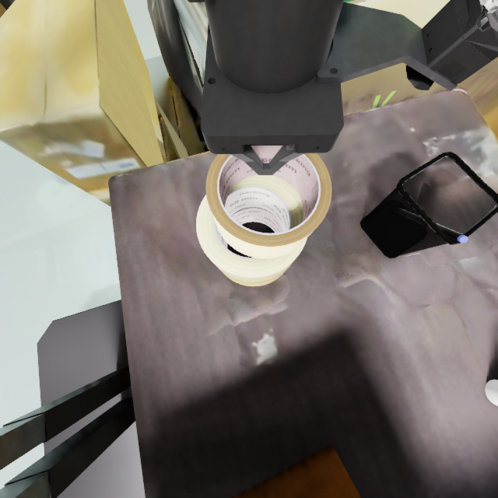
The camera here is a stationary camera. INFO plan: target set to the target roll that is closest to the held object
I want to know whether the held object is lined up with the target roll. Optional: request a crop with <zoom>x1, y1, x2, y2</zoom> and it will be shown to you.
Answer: <zoom>160, 100, 400, 340</zoom>
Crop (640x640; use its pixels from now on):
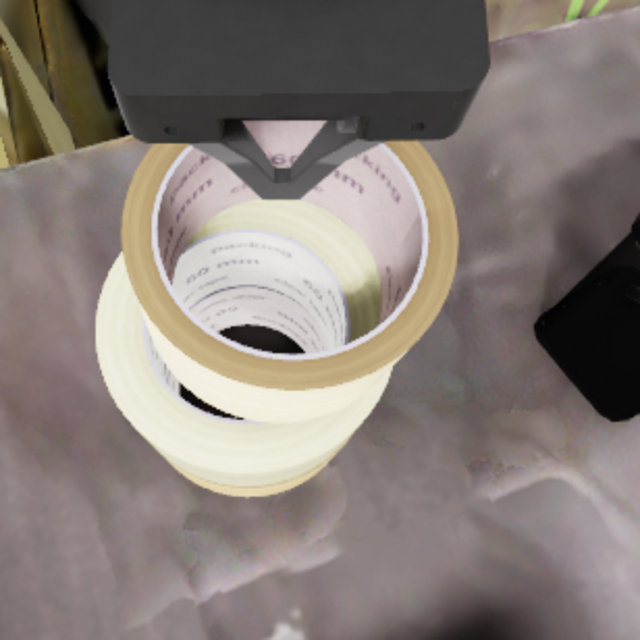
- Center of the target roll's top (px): [245, 322]
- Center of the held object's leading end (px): [277, 292]
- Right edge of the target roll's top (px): [398, 325]
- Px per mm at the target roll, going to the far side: 2.5
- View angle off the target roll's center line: 21 degrees
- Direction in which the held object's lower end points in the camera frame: [-0.01, 0.23, 0.97]
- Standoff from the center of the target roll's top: 0.77 cm
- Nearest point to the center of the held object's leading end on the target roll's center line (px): [245, 314]
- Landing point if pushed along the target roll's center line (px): [276, 300]

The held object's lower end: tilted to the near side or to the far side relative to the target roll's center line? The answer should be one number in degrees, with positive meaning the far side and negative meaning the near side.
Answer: 1

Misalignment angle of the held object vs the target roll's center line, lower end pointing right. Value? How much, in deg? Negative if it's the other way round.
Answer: -2

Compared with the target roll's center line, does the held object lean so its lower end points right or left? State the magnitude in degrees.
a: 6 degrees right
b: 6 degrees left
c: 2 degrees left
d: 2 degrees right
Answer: c

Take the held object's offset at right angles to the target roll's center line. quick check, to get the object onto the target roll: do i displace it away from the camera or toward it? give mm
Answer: toward the camera, 8.8 mm

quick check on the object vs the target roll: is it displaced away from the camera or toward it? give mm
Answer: away from the camera, 8.8 mm
